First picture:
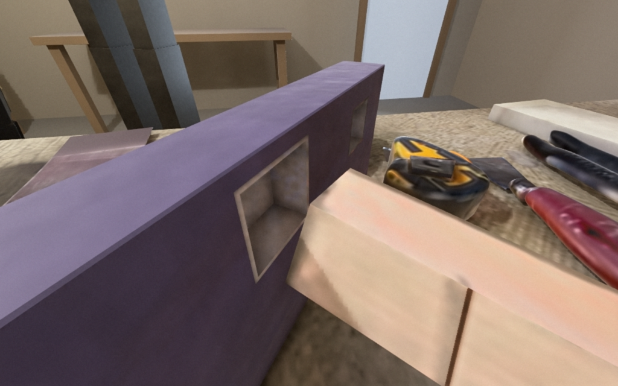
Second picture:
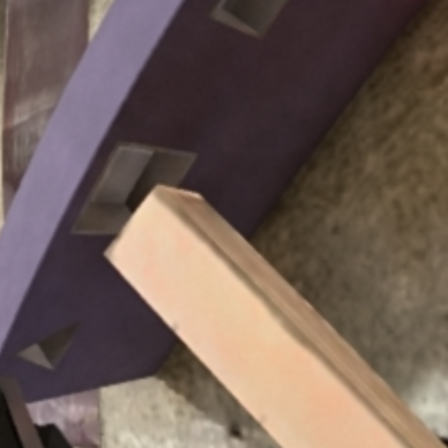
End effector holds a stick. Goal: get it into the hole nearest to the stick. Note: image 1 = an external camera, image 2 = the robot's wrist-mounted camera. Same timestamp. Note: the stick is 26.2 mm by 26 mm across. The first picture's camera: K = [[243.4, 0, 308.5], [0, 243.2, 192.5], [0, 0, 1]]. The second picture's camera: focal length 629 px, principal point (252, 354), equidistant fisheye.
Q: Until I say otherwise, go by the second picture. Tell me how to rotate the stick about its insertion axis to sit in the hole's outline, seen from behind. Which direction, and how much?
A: Counterclockwise, 11.3 degrees
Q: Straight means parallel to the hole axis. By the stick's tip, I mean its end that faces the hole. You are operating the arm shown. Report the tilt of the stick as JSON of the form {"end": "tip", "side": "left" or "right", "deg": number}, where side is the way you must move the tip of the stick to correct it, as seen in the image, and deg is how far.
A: {"end": "tip", "side": "right", "deg": 3.5}
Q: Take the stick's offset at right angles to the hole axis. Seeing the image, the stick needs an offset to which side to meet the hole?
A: The right
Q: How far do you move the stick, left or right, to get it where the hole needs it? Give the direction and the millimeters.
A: 2 mm right
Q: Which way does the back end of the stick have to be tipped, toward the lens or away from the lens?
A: Toward the lens
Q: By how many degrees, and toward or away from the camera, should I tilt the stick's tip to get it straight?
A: 10.1 degrees, away from the camera.
